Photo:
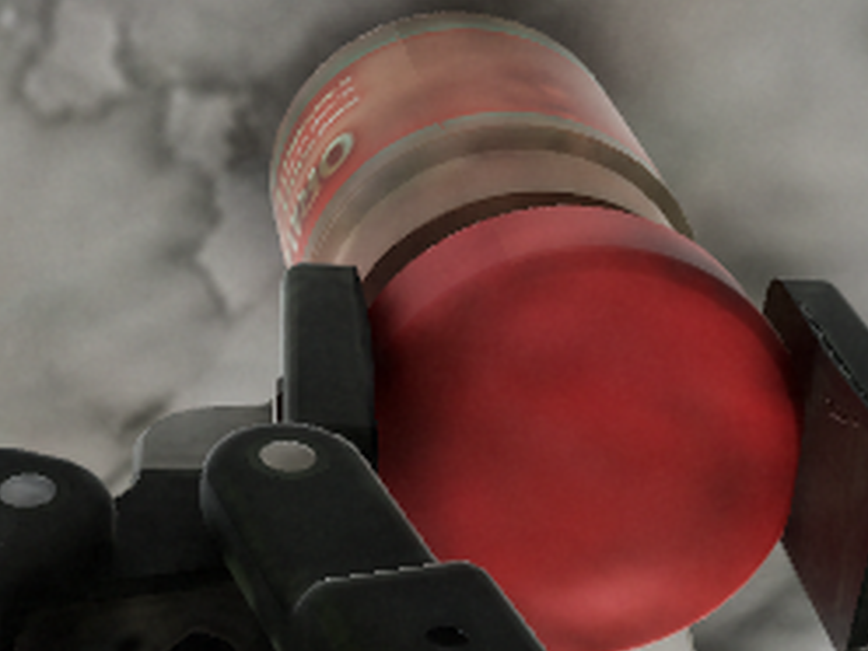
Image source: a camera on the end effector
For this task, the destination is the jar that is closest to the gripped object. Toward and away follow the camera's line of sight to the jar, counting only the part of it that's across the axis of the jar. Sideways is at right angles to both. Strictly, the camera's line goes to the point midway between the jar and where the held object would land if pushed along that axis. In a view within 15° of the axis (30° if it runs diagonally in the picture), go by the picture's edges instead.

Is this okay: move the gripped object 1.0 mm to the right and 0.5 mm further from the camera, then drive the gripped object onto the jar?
Not yet. That move goes the wrong way. Tilt the gripped object's back end 6° further from the camera, pivoting on its leading end. Shift the gripped object 1.0 mm to the left and 0.5 mm further from the camera. Then guide it straight on.
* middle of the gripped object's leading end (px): [557, 414]
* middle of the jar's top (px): [530, 367]
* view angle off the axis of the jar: 33°
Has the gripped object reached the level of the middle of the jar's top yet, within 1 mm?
no
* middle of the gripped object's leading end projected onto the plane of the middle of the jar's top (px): [538, 359]
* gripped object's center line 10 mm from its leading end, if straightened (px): [578, 472]
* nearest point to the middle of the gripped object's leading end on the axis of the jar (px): [549, 422]
